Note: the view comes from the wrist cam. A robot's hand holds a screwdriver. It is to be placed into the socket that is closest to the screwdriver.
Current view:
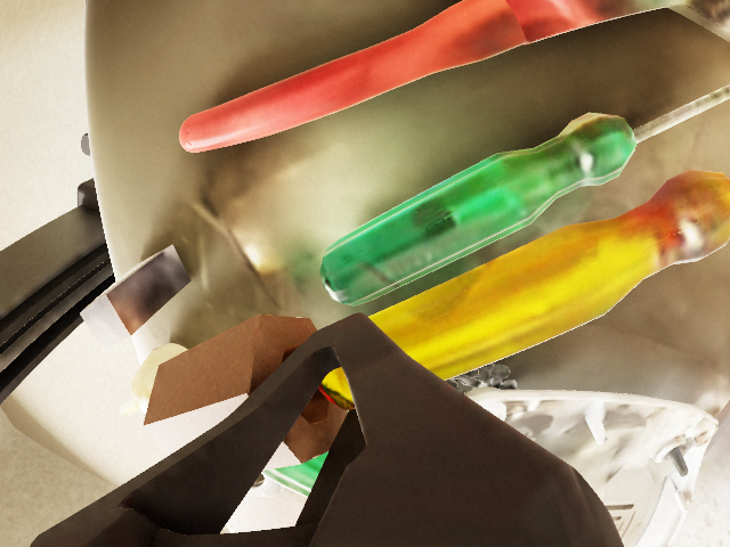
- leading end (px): (325, 378)
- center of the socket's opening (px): (306, 383)
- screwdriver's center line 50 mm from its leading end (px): (509, 307)
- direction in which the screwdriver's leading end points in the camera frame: [-0.84, 0.40, 0.37]
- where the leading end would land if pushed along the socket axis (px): (319, 380)
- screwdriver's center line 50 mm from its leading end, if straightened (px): (509, 306)

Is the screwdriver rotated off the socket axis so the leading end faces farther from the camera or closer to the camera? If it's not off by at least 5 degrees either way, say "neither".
neither

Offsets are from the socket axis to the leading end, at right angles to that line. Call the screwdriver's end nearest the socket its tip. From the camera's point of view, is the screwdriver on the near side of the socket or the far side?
The far side.

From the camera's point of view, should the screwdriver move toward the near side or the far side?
Toward the near side.
